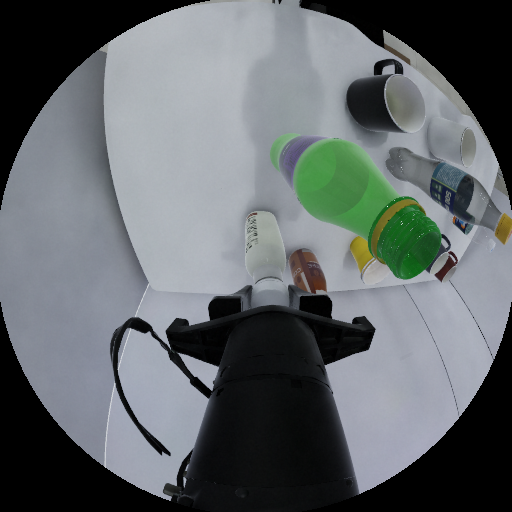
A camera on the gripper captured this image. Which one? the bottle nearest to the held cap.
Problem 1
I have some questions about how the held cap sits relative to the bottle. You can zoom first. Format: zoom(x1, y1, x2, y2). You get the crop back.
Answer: zoom(210, 230, 310, 330)
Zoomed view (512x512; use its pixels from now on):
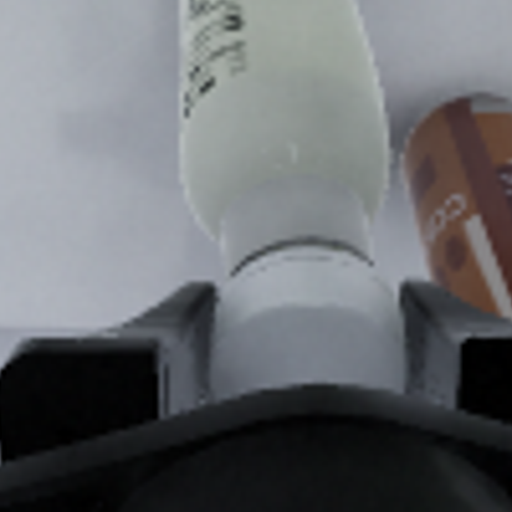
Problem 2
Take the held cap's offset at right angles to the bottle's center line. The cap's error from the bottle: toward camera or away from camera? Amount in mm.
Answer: Toward camera, 3.7 mm.
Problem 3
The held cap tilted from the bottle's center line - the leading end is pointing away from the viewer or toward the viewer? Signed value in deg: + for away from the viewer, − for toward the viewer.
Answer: 15.8
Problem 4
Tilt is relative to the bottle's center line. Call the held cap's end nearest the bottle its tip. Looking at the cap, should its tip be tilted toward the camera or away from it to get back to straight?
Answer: toward
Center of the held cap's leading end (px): (307, 328)
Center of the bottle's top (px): (302, 290)
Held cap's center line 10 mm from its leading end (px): (308, 358)
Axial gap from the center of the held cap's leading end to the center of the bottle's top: 13.5 mm
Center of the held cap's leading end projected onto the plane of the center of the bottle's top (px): (301, 279)
